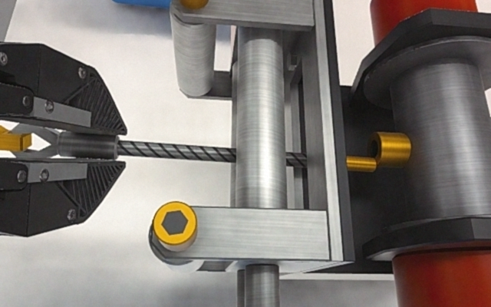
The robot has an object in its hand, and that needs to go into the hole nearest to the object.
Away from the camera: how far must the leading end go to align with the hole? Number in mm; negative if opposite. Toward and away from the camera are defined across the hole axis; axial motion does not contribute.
1.6
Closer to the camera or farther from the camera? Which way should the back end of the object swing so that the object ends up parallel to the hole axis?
Farther
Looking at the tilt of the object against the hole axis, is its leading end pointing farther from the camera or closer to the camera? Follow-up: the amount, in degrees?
Farther, 4°
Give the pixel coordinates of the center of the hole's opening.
(374, 149)
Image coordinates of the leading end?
(373, 165)
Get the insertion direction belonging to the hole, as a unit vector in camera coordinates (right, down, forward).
[0.99, 0.04, 0.09]
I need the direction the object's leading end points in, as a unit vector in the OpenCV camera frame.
[0.98, 0.07, 0.17]
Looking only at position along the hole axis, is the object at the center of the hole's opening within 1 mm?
Yes
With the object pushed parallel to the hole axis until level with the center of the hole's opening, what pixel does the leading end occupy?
(374, 165)
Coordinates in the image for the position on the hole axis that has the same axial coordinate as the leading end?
(373, 149)
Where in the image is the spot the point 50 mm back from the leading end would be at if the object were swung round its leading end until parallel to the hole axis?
(287, 161)
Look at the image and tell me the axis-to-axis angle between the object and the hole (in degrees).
5°
